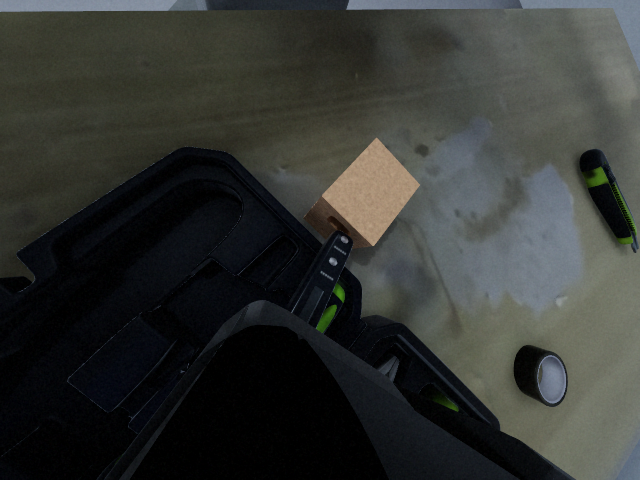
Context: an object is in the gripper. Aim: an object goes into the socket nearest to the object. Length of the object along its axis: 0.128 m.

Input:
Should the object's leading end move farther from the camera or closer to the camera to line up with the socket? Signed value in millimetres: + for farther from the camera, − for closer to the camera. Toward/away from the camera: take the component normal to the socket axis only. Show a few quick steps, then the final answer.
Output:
Leading end at (343, 234), socket at (338, 226)
Gap along the axis ≈ 3.1 mm
Pushed straight in, it lands at (346, 230)
Its miss has a component of 2.0 px closer to the camera
Scale that way ≈ 0.61 px/mm
Offset = 2.0 / 0.61 = 3.3 mm
Answer: 3.3
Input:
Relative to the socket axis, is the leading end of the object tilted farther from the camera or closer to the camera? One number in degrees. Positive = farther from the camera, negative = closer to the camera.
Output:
5
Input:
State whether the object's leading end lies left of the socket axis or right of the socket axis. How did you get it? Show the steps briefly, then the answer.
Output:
Leading end at (343, 234), socket at (338, 226)
Gap along the axis ≈ 3.1 mm
Pushed straight in, it lands at (346, 230)
Its miss has a component of 8.9 px right
Scale that way ≈ 1.62 px/mm
Offset = 8.9 / 1.62 = 5.5 mm
Answer: Right
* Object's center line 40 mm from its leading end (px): (312, 295)
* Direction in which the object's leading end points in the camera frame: [0.47, -0.81, 0.35]
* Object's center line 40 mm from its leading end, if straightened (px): (300, 286)
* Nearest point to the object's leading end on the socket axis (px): (335, 230)
